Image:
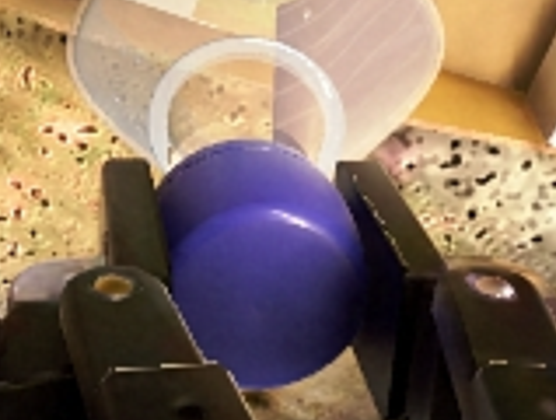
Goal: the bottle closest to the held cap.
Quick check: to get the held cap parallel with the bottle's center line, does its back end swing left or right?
left
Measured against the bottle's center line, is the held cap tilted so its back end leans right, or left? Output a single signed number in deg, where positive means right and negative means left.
10
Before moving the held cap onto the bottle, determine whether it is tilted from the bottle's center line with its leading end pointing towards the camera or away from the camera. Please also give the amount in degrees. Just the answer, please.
5° away
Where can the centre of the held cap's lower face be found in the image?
(240, 224)
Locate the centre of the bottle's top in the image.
(240, 185)
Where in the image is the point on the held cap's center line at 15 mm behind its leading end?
(256, 278)
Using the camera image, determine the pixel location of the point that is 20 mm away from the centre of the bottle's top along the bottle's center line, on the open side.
(235, 260)
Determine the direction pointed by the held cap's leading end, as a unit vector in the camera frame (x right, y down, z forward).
[-0.04, -0.38, 0.93]
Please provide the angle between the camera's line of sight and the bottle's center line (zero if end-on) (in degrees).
31
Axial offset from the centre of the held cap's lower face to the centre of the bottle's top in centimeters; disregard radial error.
0.84 cm
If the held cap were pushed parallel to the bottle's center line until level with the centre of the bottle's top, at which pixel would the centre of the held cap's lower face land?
(243, 194)
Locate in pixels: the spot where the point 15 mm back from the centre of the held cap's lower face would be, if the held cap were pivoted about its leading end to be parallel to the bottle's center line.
(236, 285)
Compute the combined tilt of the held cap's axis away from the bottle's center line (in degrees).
11
